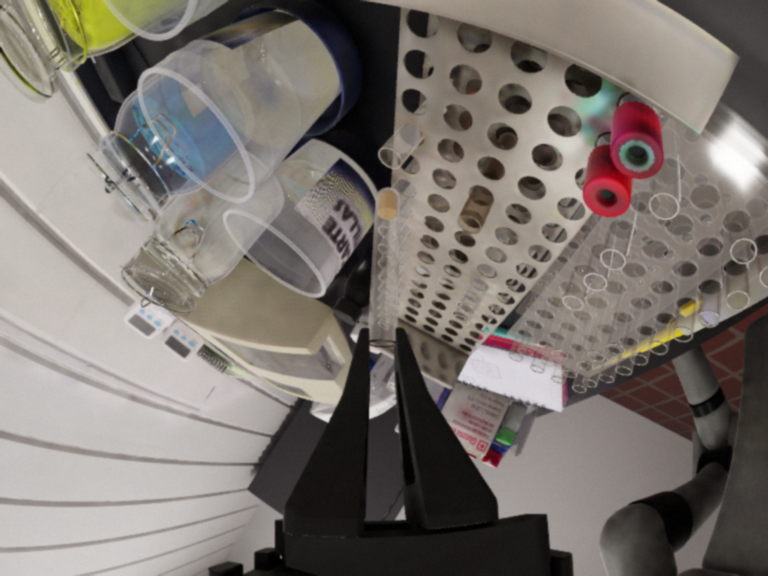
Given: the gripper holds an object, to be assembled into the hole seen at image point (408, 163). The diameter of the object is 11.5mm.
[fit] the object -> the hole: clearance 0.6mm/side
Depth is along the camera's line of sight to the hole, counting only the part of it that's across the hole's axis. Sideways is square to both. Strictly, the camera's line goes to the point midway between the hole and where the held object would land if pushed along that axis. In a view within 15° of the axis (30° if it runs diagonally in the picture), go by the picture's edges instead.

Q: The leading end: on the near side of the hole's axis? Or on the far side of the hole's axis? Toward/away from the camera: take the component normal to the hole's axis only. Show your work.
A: Leading end at (388, 189), hole at (408, 163)
Gap along the axis ≈ 15.3 mm
Pushed straight in, it lands at (403, 171)
Its miss has a component of 8.9 px to the far side
Scale that way ≈ 1.3 px/mm
Offset = 8.9 / 1.3 = 6.8 mm
So: Far side
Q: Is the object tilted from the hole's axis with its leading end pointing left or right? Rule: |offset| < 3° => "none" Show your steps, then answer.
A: Leading end at (388, 189)
50 mm back along its center line: (384, 285)
If it were straight, that would be at (329, 267)
The difference has a component of 54.5 px right
At about 2.4 px/mm, that's 54.5 / 2.4 = 22.7 mm
Its back end leans asin(22.7 / 50) = 27° that way, so its leading end points left
So: Left
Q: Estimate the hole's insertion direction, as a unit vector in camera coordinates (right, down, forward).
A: [0.50, -0.78, 0.39]
